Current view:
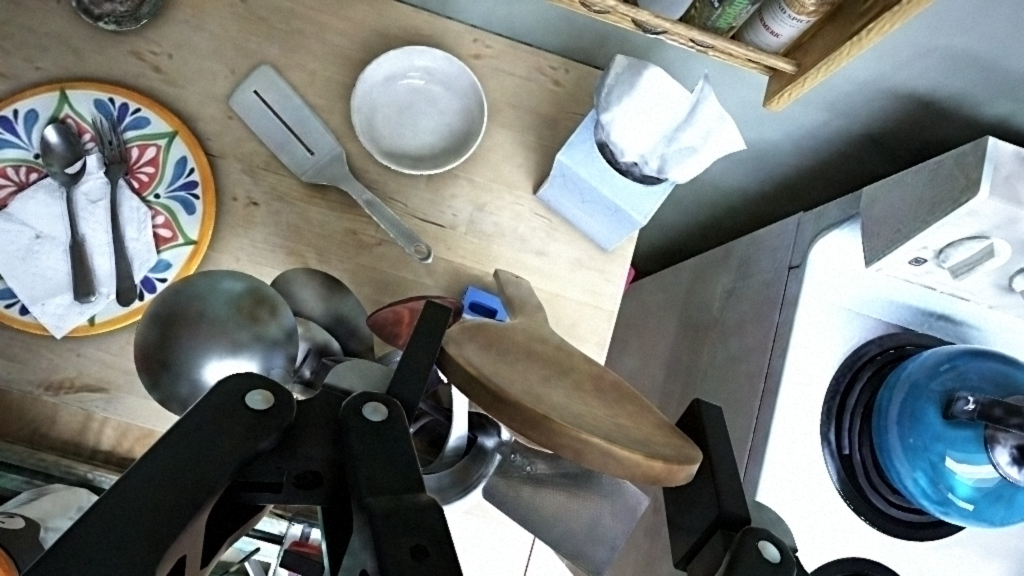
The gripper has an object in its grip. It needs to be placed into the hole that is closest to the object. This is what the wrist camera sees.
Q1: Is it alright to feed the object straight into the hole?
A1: No. Tilt the object's tail end 5° to the right and 14° toward the top of the picture, pivoting on its lower end. Then slide it straight in.

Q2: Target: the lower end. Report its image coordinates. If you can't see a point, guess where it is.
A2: (511, 278)

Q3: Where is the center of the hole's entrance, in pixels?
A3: (482, 309)

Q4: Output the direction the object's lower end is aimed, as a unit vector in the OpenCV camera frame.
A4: [-0.05, -0.11, 0.99]

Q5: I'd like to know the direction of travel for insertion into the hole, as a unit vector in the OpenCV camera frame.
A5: [-0.13, 0.13, 0.98]

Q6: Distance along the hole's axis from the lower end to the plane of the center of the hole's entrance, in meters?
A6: Unclear from nearly end-on: about 0.1760 to 0.2430 m. A look from the side would help.

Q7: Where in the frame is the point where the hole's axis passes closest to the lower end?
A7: (512, 278)

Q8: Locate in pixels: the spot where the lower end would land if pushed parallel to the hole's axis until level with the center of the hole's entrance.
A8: (482, 309)
